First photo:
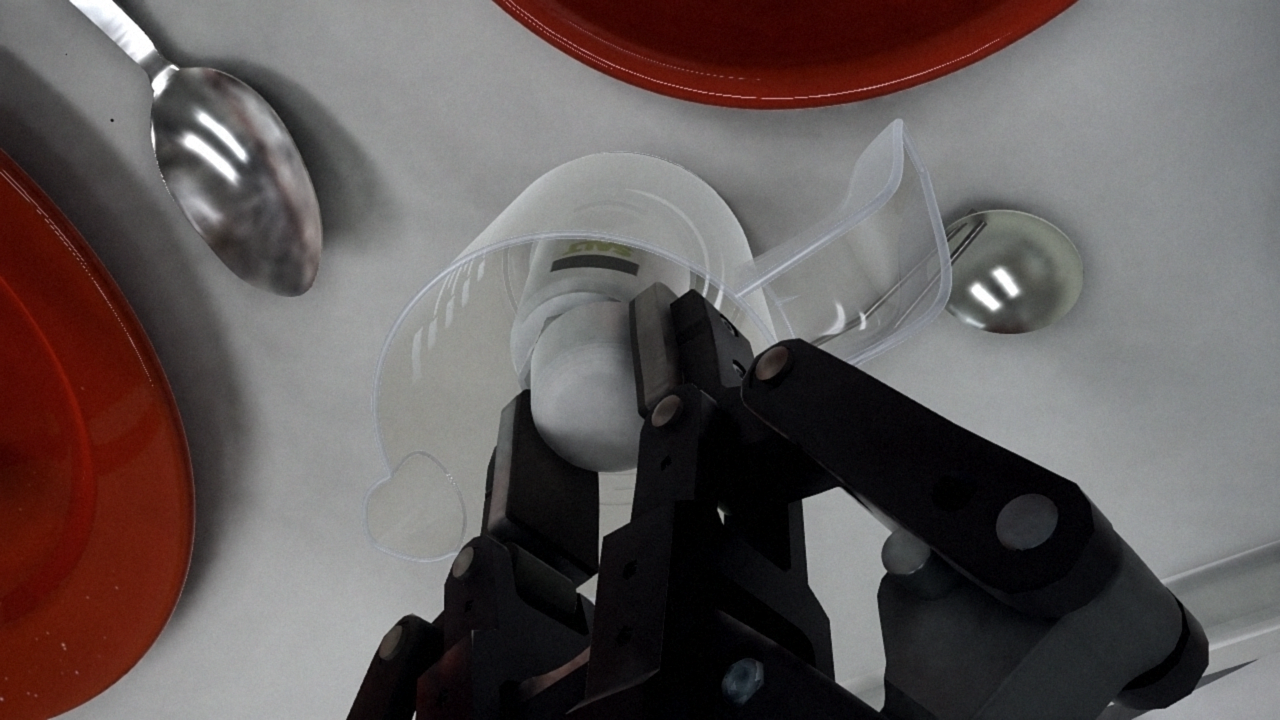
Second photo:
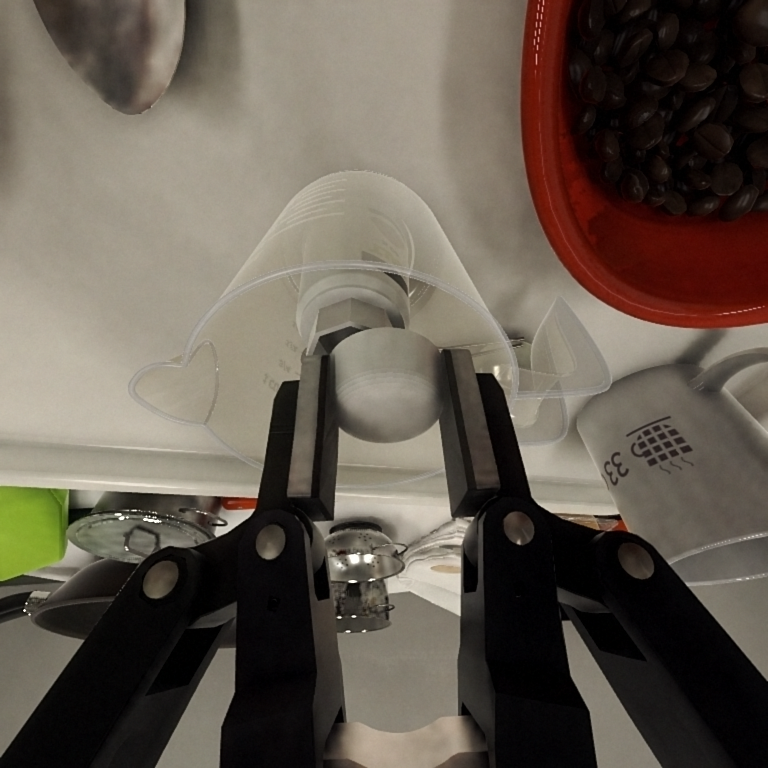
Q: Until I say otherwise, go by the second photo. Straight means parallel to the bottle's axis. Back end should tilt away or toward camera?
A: toward
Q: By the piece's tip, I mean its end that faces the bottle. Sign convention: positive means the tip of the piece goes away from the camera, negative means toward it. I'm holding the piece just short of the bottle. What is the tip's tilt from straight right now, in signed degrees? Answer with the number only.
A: -4
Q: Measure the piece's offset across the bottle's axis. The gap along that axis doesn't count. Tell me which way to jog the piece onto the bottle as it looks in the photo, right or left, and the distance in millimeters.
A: Left, 9.3 millimeters
